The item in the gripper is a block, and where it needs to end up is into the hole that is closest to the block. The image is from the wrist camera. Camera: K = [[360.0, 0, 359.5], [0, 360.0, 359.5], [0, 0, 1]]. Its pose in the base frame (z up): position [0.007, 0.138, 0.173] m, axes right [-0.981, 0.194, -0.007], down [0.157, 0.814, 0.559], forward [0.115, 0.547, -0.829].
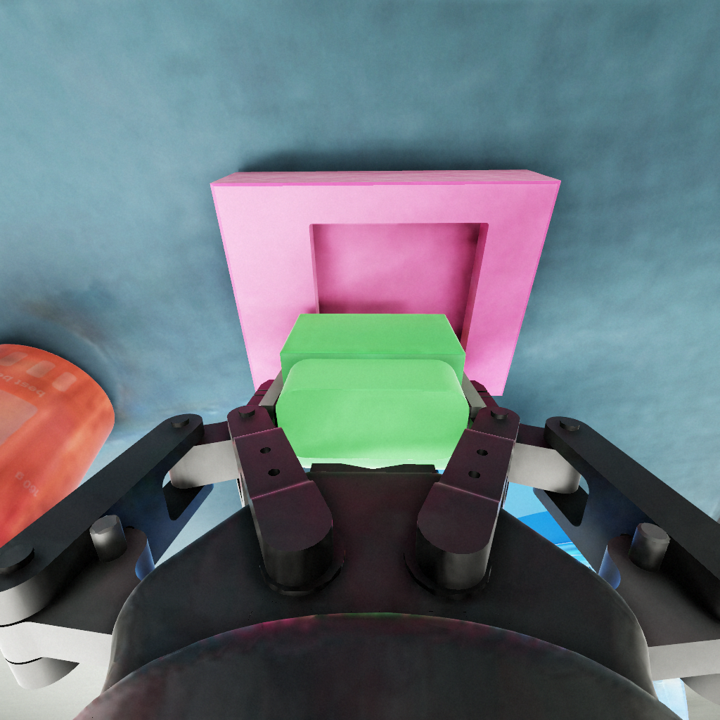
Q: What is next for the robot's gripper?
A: Swing the block's rear end 7° to the far side, pivoting on its leading end. Move the block 13.0 mm right and 31.8 mm to the near side. Then push it straight in.
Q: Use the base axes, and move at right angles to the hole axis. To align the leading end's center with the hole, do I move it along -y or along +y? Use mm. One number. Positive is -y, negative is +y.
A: +30.5
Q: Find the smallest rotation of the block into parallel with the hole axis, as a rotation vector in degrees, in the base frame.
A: [-7, 0, 0]
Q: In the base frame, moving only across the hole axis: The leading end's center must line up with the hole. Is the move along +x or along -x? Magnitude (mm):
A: -x, 15.7 mm
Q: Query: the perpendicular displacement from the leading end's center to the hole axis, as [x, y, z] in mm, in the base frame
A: [-15.7, -30.5, 0.0]
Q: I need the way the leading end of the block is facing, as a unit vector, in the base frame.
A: [0.00, 0.12, -0.99]
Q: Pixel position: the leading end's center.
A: (371, 377)
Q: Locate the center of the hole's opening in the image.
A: (394, 305)
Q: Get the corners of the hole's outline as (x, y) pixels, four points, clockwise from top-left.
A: (308, 223), (489, 222), (462, 369), (320, 369)
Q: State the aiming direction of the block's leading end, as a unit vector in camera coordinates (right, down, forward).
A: [0.03, -0.46, 0.89]
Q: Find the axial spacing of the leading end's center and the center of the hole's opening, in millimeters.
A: 7.2 mm
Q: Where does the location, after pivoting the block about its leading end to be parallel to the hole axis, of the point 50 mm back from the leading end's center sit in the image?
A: (374, 463)
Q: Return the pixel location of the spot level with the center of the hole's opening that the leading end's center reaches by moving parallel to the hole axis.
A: (371, 368)
